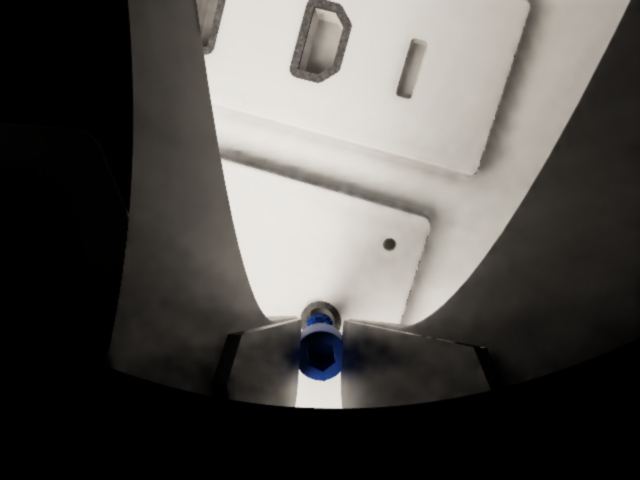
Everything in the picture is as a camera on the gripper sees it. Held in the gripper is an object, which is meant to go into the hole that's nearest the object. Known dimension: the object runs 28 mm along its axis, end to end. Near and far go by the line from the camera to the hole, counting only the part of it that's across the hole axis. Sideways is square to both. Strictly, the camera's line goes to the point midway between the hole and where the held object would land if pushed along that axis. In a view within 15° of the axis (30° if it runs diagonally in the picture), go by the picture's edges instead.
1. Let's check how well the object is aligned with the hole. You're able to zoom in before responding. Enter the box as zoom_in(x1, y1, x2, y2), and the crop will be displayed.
zoom_in(270, 280, 370, 380)
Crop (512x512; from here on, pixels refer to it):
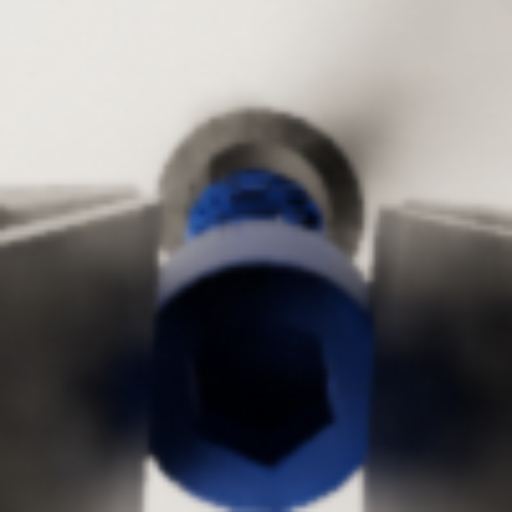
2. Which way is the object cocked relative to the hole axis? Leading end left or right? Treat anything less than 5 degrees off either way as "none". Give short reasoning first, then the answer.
Leading end at x=255, y=234
20 mm back along its center line: x=258, y=338
If it were straight, that would be at x=204, y=339
The difference has a component of 48.5 px right
At about 19.58 px/mm, that's 48.5 / 19.58 = 2.5 mm
Its rear end leans asin(2.5 / 20) = 7° that way, so its leading end points left
Answer: left
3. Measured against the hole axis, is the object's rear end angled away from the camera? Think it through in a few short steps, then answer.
Leading end at x=255, y=234
20 mm back along its center line: x=258, y=338
If it were straight, that would be at x=204, y=339
The difference has a component of 23.6 px towards the camera
At about 18.75 px/mm, that's 23.6 / 18.75 = 1.3 mm
Its rear end leans asin(1.3 / 20) = 4° that way, so its leading end points away from the camera
Answer: no
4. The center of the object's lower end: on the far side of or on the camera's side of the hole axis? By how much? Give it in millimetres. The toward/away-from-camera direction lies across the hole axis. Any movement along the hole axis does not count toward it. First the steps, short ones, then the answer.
Leading end at x=255, y=234, hole at x=258, y=212
Gap along the axis ≈ 3.1 mm
Pushed straight in, it lands at x=261, y=220
Its miss has a component of 5.6 px away from the camera
Scale that way ≈ 16.02 px/mm
Offset = 5.6 / 16.02 = 0.3 mm
Answer: far side, 0.3 mm
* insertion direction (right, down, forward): [0.13, -0.09, 0.99]
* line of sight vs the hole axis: 17 degrees
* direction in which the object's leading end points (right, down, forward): [-0.01, -0.09, 1.00]
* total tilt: 8 degrees
